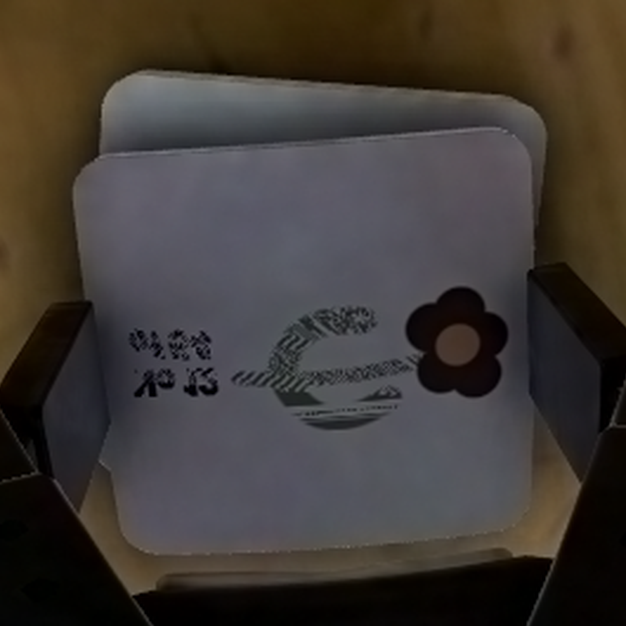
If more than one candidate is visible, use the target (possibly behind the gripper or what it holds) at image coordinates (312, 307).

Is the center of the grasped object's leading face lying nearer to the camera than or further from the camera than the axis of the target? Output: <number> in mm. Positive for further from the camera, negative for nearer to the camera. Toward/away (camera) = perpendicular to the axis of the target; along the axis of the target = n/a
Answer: +7.6
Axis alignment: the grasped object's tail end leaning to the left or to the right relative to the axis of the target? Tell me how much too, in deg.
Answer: right, 0.8 deg
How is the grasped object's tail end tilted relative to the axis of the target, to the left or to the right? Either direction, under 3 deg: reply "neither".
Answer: neither
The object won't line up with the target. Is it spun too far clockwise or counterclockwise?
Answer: It's spun 9.1° too far counterclockwise.
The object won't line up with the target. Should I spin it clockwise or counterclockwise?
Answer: Spin it 9.1° clockwise.
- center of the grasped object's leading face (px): (314, 356)
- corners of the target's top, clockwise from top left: (106, 66), (557, 106), (494, 503), (89, 471)
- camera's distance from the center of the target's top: 14.4 cm
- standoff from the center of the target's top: 2.4 mm
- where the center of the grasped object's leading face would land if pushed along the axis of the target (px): (314, 351)
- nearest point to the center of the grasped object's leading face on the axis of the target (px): (312, 312)
